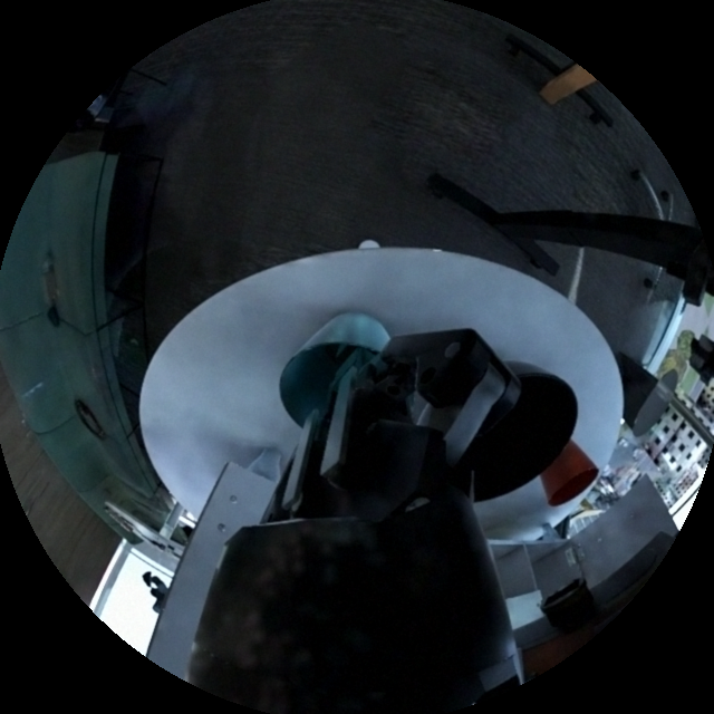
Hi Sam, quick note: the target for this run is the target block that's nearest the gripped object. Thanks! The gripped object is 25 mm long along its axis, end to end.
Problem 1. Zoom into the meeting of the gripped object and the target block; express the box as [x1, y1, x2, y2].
[310, 310, 430, 430]
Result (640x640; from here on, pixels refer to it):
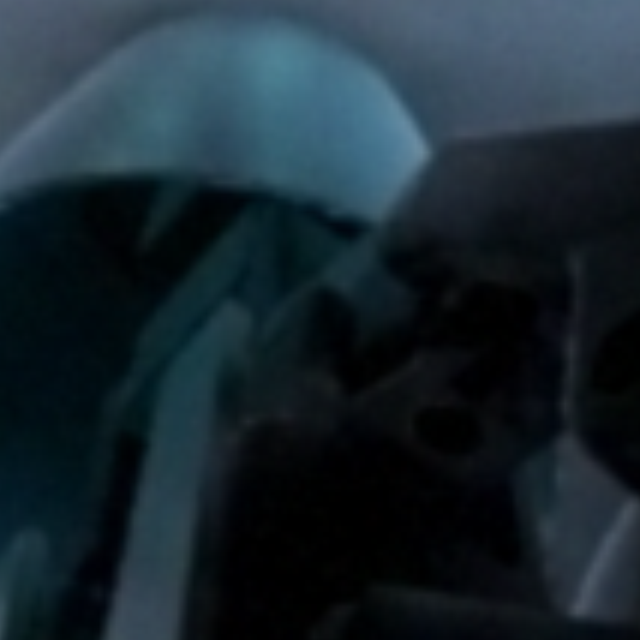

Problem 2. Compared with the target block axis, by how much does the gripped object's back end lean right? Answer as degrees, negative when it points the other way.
0

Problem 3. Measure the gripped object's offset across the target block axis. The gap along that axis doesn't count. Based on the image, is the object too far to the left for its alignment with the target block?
No

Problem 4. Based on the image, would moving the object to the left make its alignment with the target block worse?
No
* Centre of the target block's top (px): (256, 252)
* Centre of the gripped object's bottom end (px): (273, 319)
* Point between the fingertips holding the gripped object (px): (271, 353)
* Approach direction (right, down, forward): [0.07, -0.46, 0.88]
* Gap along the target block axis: 17.4 mm
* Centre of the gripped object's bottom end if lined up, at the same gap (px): (248, 313)
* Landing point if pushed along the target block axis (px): (279, 258)
